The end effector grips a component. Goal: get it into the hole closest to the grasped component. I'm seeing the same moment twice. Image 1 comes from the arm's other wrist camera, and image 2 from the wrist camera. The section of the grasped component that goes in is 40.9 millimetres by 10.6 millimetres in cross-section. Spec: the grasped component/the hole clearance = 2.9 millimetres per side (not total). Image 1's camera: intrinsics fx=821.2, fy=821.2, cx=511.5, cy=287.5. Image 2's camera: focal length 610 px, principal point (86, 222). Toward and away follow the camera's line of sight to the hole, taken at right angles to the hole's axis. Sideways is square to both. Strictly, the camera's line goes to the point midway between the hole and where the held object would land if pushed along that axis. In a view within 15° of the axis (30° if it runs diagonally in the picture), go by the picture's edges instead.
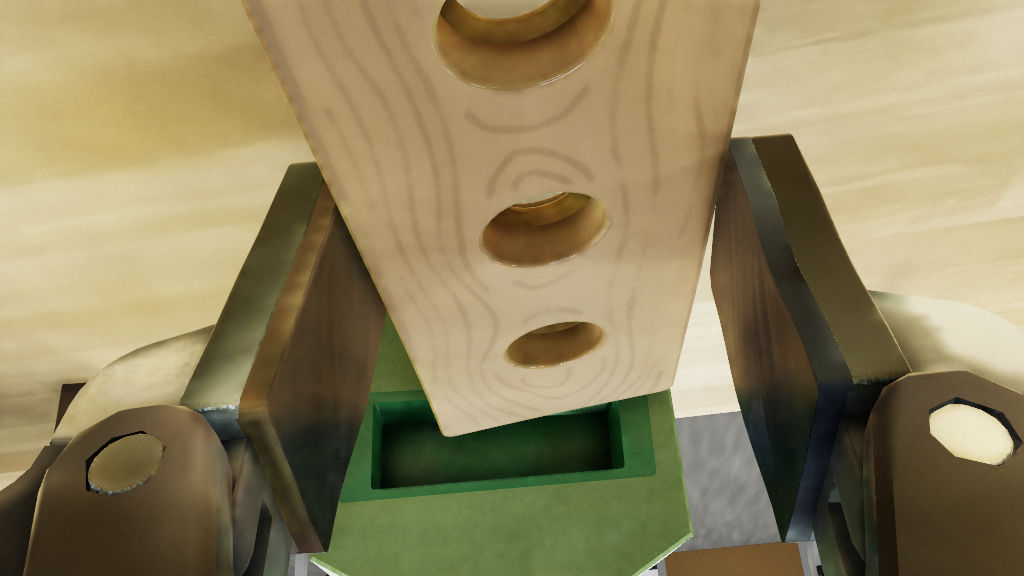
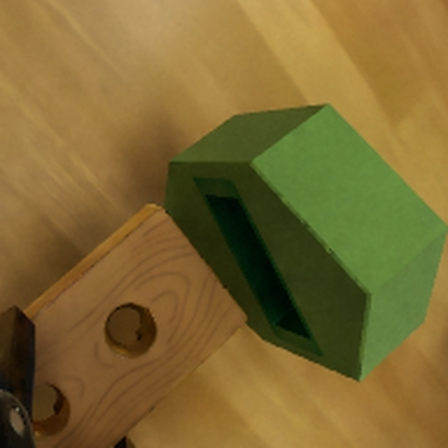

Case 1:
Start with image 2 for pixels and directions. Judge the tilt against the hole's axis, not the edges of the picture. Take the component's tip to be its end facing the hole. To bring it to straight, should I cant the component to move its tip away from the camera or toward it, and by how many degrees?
Tip away from the camera, 6.1°

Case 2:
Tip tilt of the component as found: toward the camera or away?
As found, the tip is tilted 6.1° toward the camera.

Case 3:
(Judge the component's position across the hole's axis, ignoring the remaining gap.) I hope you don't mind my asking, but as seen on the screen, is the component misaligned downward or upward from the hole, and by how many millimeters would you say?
Upward, 11.2 mm

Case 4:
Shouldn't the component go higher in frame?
No

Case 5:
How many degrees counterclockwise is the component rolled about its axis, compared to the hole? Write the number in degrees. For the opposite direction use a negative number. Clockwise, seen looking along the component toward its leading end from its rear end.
6.0

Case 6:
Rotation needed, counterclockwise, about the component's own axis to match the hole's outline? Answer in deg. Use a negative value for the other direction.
-6.0

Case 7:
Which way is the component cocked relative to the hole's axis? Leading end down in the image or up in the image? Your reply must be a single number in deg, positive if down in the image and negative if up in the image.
-3.8

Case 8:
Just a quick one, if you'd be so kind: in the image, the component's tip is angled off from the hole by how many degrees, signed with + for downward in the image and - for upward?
-3.8°

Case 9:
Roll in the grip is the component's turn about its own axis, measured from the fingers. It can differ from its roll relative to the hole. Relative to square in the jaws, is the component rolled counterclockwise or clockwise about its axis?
Counterclockwise
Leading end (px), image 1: (554, 391)
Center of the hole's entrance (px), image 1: (497, 438)
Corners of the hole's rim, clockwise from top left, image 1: (372, 402), (616, 389), (627, 474), (371, 489)
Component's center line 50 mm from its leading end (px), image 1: (538, 237)
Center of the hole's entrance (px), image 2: (257, 266)
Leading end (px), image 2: (202, 257)
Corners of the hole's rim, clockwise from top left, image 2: (204, 194), (239, 198), (311, 340), (273, 325)
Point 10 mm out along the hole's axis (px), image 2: (231, 288)
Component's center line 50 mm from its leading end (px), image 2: (64, 382)
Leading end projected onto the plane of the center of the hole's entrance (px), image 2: (232, 234)
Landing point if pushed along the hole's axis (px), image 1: (550, 410)
